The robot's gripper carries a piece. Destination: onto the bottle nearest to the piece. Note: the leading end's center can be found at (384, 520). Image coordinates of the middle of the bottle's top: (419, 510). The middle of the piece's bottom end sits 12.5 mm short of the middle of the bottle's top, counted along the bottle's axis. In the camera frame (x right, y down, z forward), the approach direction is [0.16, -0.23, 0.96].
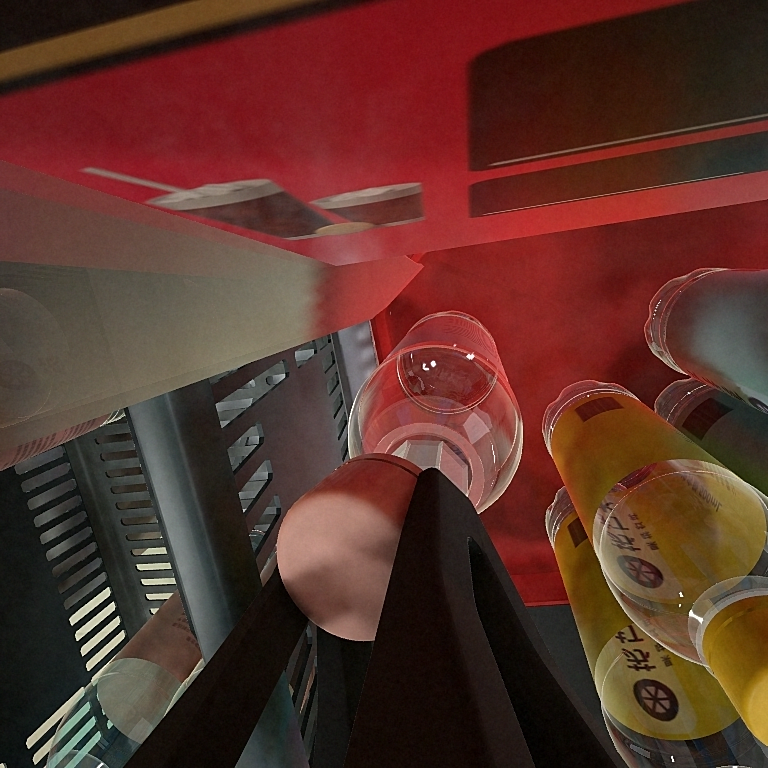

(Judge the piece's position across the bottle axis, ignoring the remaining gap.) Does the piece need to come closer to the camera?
No.
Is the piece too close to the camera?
Yes.
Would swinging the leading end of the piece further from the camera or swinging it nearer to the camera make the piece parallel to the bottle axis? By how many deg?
nearer, 1 degree
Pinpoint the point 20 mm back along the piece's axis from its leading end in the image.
(344, 568)
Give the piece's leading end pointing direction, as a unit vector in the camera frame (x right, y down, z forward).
[0.34, -0.17, 0.92]
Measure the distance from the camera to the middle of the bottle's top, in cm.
12.0 cm
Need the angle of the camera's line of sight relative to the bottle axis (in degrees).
28 degrees
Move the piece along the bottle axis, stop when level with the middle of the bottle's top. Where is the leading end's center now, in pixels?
(392, 494)
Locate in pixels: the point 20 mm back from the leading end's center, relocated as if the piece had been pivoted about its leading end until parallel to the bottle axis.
(365, 577)
